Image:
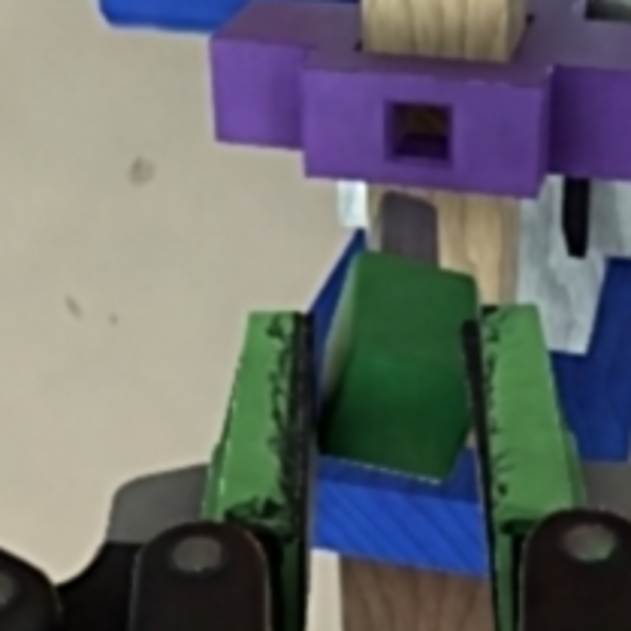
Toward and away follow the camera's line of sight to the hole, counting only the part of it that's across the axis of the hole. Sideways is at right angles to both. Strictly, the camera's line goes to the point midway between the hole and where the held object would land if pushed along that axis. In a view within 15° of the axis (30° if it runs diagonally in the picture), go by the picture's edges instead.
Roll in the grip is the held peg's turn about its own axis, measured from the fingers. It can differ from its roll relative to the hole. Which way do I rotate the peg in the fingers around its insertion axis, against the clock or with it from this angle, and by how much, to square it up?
Against the clock, 16°
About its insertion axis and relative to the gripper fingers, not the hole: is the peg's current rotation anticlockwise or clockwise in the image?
clockwise
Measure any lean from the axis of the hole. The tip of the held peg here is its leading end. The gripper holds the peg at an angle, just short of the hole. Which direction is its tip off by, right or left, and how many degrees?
Left, 12 degrees
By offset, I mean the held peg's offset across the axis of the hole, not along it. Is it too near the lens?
No
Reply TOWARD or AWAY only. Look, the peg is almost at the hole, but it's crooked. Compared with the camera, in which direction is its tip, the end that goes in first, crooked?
AWAY
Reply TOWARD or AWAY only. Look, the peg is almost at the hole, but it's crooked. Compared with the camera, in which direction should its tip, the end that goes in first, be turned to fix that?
TOWARD
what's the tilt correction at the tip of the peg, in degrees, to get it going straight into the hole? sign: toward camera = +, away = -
+7°
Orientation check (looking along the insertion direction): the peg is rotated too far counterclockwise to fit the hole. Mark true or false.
False
